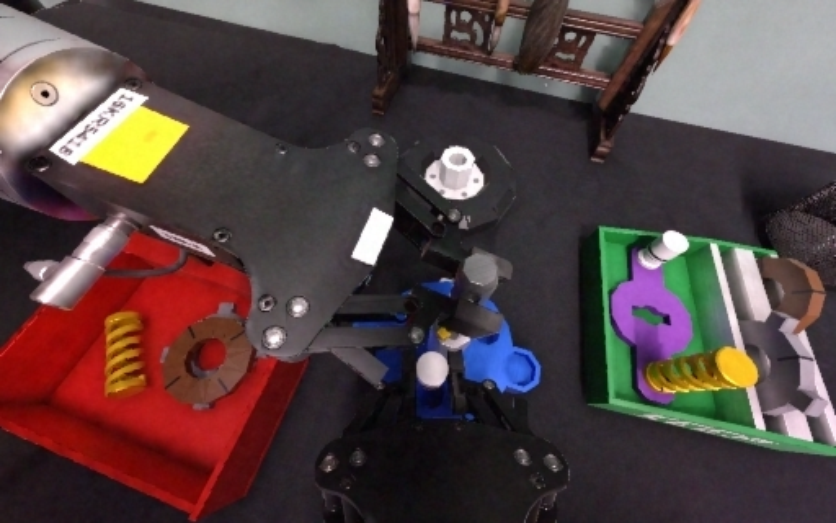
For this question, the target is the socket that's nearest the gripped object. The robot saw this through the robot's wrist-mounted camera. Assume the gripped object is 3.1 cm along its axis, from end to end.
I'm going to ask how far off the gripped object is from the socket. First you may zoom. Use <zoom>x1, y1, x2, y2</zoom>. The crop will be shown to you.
<zoom>380, 250, 550, 420</zoom>
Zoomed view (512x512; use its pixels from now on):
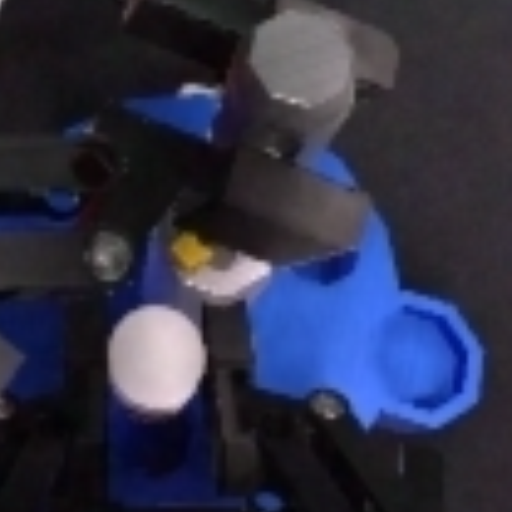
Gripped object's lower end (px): x=150, y=377
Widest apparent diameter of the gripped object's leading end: 89 px
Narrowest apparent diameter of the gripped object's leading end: 83 px
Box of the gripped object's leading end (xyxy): [108, 333, 192, 422]
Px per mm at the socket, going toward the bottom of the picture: 4.9
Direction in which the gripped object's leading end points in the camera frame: [0.00, 0.47, 0.88]
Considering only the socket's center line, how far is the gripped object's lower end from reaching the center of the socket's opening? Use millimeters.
Can't tell exactly from nearly end-on: roughly 4 to 26 mm. A side view would help.
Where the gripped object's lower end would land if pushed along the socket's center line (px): x=147, y=383
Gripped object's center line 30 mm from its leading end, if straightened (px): x=158, y=359
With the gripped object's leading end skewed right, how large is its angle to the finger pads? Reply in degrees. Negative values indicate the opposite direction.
0
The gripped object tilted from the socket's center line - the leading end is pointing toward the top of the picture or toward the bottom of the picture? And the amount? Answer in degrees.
Down, 1°
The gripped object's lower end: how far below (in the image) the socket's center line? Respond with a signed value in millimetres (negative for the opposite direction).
-10
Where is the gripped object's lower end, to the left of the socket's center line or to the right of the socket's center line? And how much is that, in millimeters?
Left, 2 mm
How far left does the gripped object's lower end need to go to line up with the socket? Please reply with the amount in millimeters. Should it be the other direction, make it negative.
-2
